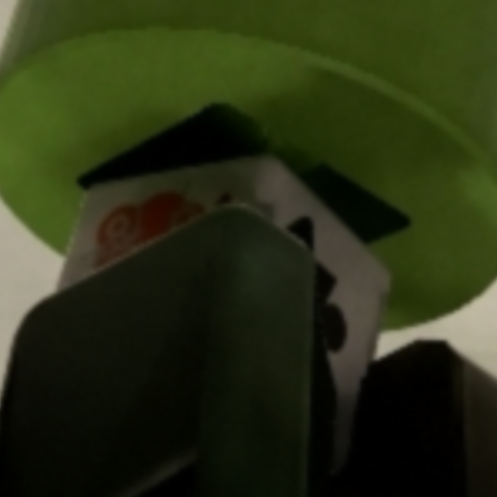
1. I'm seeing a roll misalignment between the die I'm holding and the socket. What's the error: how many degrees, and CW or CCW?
17° CW
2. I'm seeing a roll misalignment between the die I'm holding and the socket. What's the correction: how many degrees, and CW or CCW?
17° CCW
